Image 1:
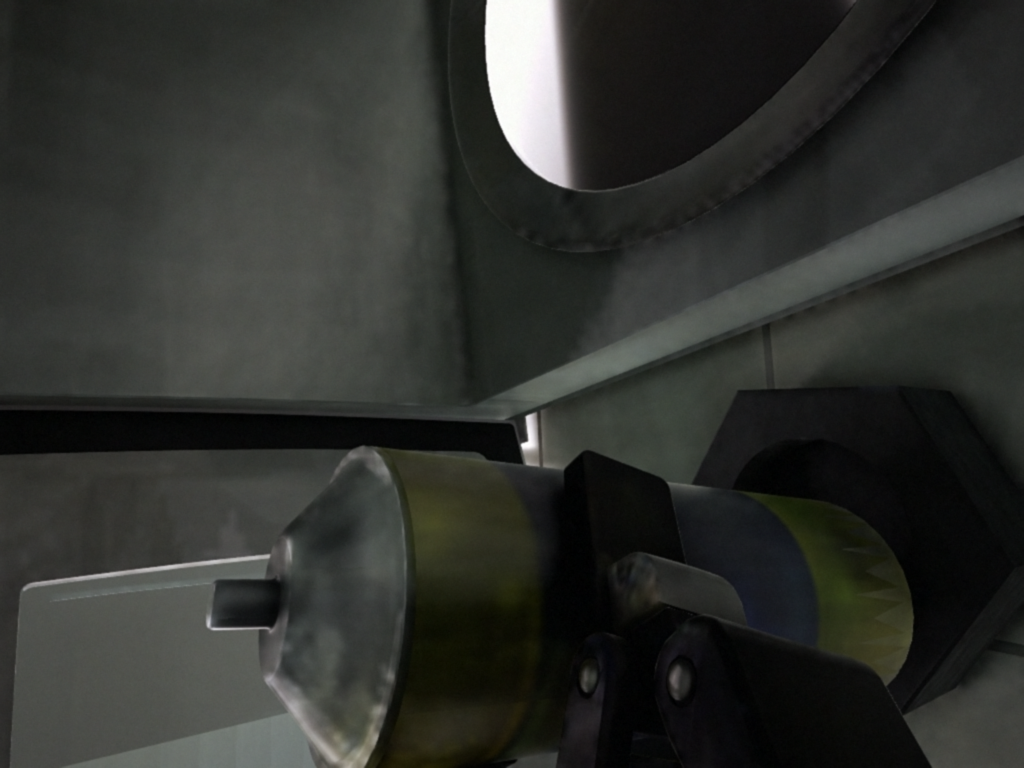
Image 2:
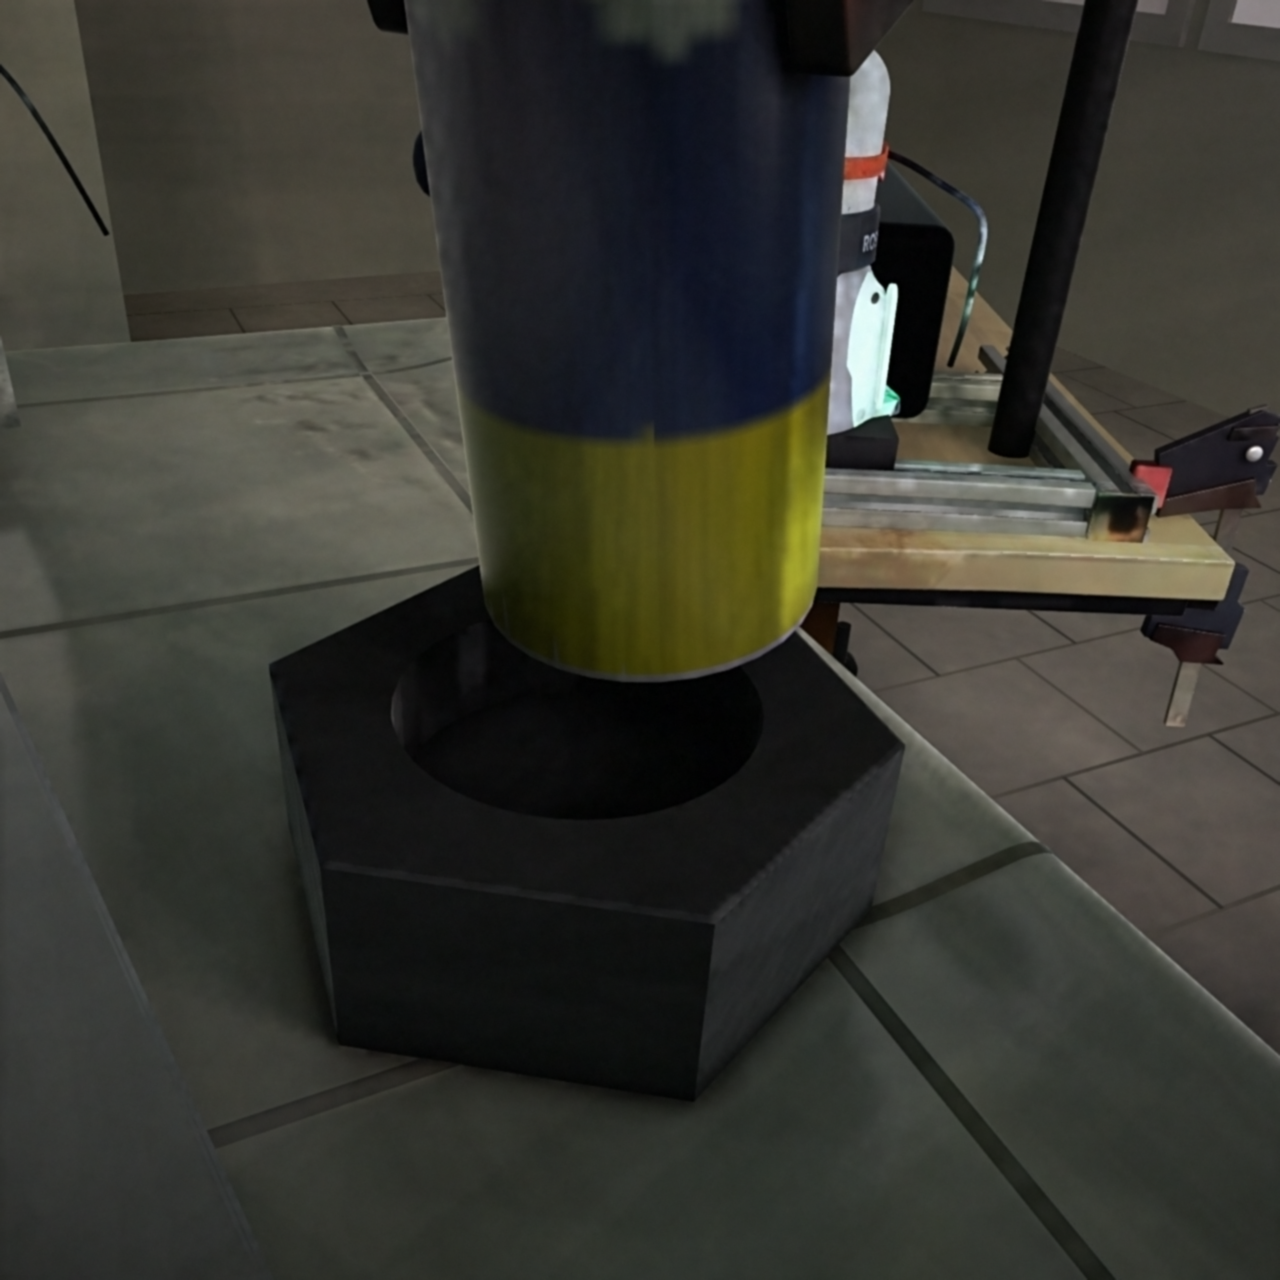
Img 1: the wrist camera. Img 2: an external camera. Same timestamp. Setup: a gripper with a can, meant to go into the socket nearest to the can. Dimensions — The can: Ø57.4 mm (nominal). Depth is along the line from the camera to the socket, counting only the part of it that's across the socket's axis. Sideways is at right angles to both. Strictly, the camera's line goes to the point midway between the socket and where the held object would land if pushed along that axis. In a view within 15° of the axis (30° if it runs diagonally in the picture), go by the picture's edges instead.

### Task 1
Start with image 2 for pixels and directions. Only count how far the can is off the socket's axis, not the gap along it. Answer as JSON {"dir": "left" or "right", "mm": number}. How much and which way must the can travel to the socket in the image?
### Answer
{"dir": "left", "mm": 11.0}
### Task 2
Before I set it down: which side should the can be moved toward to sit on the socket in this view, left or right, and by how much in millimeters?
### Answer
Left, 11.0 millimeters
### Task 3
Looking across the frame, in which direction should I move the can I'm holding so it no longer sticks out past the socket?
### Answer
To the left.
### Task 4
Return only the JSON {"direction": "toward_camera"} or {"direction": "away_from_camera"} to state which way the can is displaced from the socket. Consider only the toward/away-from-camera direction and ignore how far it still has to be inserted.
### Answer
{"direction": "away_from_camera"}
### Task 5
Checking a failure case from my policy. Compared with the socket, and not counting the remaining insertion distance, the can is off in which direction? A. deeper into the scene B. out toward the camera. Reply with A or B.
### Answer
A
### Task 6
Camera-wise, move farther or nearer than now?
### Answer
Nearer
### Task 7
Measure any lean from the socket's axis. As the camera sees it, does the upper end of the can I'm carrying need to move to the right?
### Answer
Yes
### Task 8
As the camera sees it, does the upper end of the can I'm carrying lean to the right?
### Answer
No
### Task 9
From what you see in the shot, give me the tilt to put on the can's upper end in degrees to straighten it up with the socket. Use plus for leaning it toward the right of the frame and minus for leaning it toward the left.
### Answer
5°
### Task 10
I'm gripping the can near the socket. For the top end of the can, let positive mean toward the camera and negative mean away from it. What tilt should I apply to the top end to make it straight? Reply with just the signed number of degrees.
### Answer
-5
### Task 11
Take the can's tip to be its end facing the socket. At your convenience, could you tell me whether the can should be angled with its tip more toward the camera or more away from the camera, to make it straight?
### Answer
Toward
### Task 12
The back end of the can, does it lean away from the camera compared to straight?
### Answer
No
